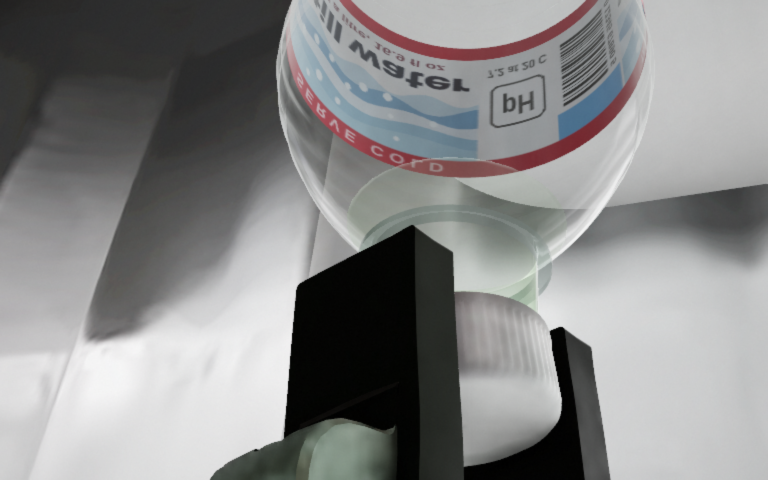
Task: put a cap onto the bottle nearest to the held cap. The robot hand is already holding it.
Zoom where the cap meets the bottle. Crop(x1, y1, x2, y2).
crop(270, 130, 620, 480)
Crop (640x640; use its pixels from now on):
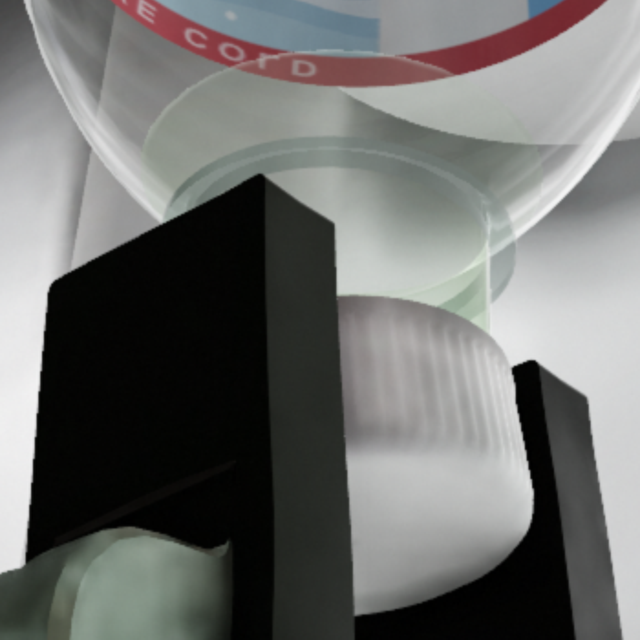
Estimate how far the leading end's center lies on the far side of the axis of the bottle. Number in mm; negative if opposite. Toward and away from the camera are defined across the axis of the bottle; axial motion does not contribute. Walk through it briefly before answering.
Leading end at (328, 403), bottle at (335, 260)
Gap along the axis ≈ 12.5 mm
Pushed straight on, it lands at (335, 263)
Its miss has a component of 2.9 px further from the camera
Scale that way ≈ 7.08 px/mm
Offset = 2.9 / 7.08 = 0.4 mm
Final answer: 0.4
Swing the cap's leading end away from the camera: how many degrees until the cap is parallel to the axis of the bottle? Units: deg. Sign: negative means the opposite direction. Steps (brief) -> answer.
If it were straight, the cap would be seen about 61° from end-on
It's seen about 58° from end-on
Its back end leans 61 - 58 = 3° nearer to the camera, so its leading end points further from the camera
Final answer: -3
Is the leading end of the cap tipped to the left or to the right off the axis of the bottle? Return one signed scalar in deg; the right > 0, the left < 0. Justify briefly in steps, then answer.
Leading end at (328, 403)
10 mm back along its center line: (342, 526)
If it were straight, that would be at (321, 529)
The difference has a component of 19.9 px to the right
At about 14.35 px/mm, that's 19.9 / 14.35 = 1.4 mm
Its back end leans asin(1.4 / 10) = 8° that way, so its leading end points to the left
Final answer: -8
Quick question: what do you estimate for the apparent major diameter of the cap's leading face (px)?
369
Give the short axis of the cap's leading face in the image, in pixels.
195
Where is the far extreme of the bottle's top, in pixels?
(331, 351)
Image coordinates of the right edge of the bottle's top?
(516, 270)
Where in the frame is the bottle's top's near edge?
(340, 150)
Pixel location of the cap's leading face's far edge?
(325, 493)
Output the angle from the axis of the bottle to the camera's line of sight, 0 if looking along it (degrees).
56
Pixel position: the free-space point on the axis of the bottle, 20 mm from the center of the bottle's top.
(324, 494)
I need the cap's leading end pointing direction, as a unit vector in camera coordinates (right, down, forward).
[-0.05, -0.77, 0.64]
